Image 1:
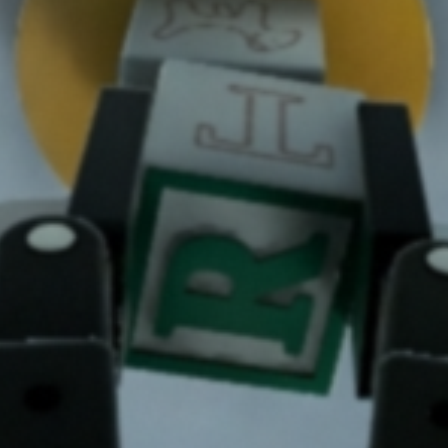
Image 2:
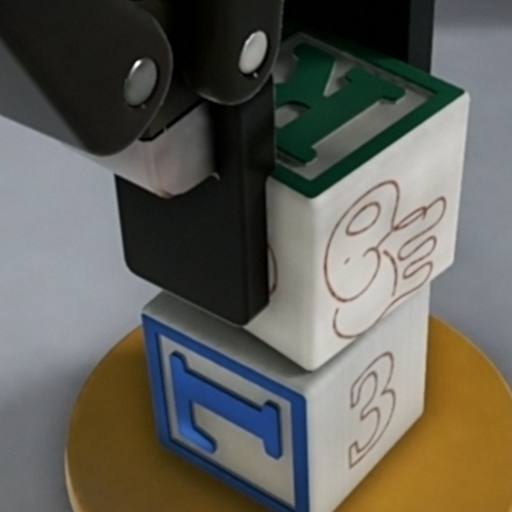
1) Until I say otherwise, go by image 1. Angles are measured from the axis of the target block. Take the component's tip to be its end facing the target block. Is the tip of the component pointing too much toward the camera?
Yes
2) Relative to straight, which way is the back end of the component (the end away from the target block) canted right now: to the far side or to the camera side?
Far side
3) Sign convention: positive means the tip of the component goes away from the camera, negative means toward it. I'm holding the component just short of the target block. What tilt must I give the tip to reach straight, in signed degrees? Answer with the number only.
1.6
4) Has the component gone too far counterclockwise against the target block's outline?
No
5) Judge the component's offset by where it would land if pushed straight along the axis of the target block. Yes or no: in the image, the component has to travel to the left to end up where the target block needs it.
Yes
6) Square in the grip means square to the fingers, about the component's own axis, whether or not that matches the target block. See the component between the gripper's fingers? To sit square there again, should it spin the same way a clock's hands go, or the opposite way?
It should spin the opposite way to a clock's hands, by 6.9°.
